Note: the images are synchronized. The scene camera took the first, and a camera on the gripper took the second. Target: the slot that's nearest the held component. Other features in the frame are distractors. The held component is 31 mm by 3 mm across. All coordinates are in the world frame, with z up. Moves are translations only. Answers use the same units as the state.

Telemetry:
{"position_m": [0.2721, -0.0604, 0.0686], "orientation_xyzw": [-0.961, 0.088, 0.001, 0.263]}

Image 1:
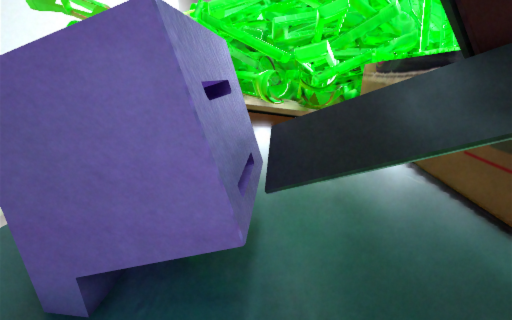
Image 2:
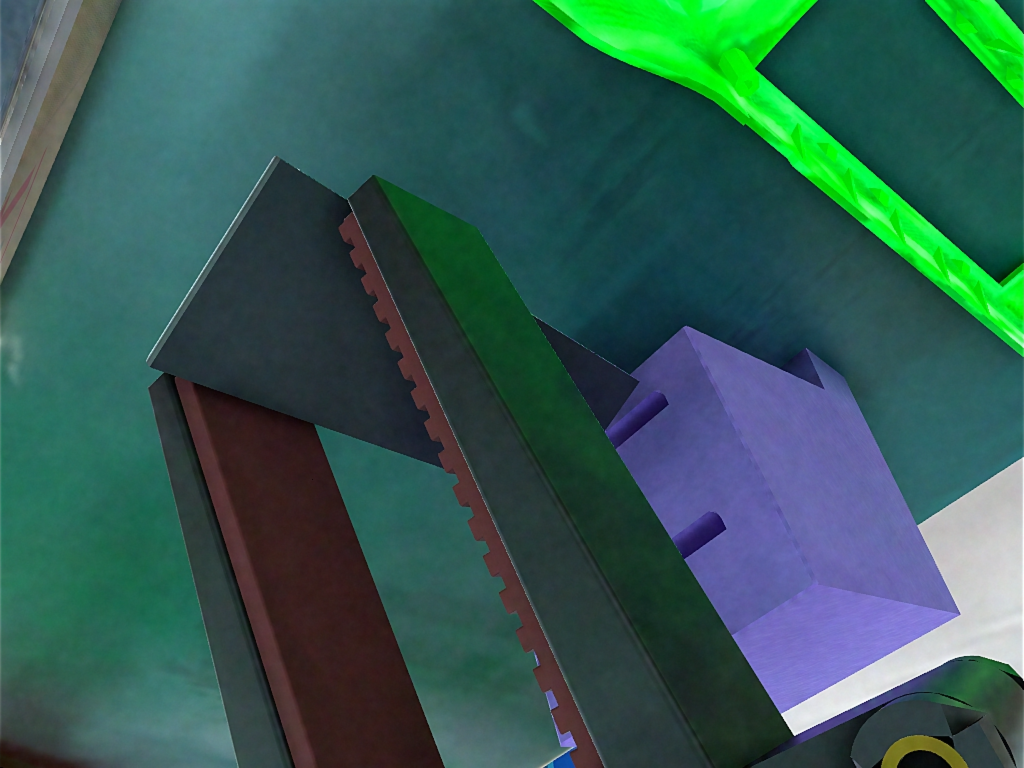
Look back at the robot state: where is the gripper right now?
[0.2721, -0.0604, 0.0686]
